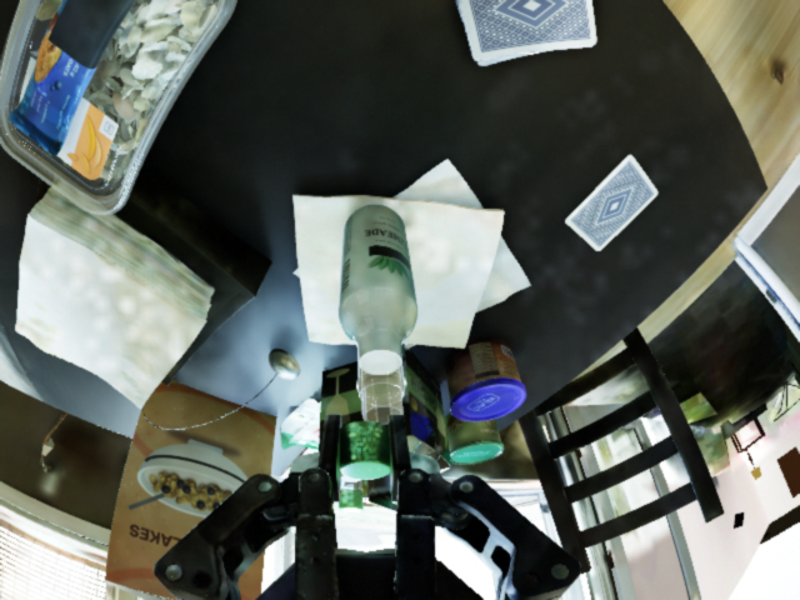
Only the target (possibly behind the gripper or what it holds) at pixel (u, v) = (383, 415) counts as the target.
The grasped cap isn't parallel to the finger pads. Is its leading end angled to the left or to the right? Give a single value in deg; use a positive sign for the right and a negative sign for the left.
-1
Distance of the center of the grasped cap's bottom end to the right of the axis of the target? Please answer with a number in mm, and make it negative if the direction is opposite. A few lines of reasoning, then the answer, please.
Leading end at (364, 433), target at (383, 415)
Gap along the axis ≈ 7.7 mm
Pushed straight on, it lands at (363, 419)
Its miss has a component of 19.8 px to the left
Scale that way ≈ 2.07 px/mm
Offset = 19.8 / 2.07 = 9.6 mm
So: -9.6
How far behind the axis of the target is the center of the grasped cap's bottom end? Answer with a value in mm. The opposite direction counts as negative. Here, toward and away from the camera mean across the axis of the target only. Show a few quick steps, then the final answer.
Leading end at (364, 433), target at (383, 415)
Gap along the axis ≈ 7.7 mm
Pushed straight on, it lands at (363, 419)
Its miss has a component of 3.3 px away from the viewer
Scale that way ≈ 0.93 px/mm
Offset = 3.3 / 0.93 = 3.5 mm
So: 3.5
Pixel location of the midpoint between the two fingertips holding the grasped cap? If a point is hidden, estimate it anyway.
(365, 429)
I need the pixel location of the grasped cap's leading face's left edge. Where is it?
(337, 434)
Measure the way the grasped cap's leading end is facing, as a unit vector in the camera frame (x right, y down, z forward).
[-0.08, -0.65, 0.76]
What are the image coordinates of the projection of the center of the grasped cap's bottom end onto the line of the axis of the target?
(384, 430)
